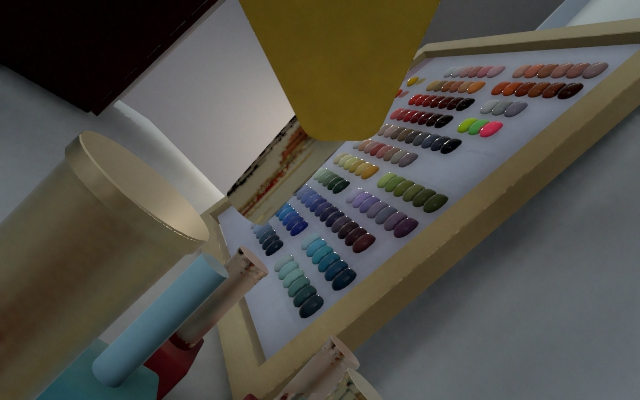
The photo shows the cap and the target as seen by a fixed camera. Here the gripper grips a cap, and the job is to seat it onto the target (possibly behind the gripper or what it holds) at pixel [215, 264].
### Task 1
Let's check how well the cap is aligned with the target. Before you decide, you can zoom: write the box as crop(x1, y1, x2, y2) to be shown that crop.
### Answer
crop(130, 120, 330, 320)
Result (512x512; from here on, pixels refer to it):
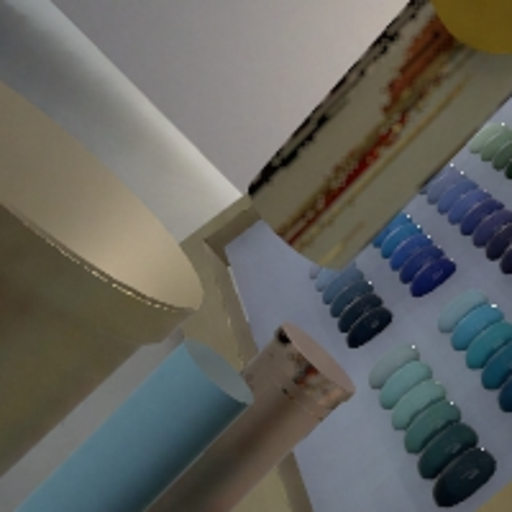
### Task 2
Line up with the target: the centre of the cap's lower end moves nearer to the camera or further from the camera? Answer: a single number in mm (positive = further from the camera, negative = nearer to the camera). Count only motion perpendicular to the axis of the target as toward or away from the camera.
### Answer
+3
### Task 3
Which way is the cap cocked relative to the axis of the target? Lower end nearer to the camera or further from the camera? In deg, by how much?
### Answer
further, 14°
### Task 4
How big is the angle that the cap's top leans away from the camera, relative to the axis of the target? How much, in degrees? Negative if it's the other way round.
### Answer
-14
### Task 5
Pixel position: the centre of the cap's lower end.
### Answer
(299, 224)
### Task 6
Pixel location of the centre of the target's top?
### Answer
(219, 370)
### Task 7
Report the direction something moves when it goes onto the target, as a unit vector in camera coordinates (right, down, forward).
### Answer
[-0.70, 0.71, -0.06]
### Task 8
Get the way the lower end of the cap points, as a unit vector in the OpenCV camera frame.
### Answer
[-0.68, 0.70, 0.19]
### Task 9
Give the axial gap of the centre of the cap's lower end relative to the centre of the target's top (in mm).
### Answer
16 mm
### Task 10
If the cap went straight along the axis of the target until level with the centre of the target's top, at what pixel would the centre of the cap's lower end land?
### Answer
(179, 344)
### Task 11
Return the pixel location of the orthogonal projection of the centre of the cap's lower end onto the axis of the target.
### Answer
(335, 254)
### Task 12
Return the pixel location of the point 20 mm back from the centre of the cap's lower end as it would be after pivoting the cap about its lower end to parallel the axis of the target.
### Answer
(444, 81)
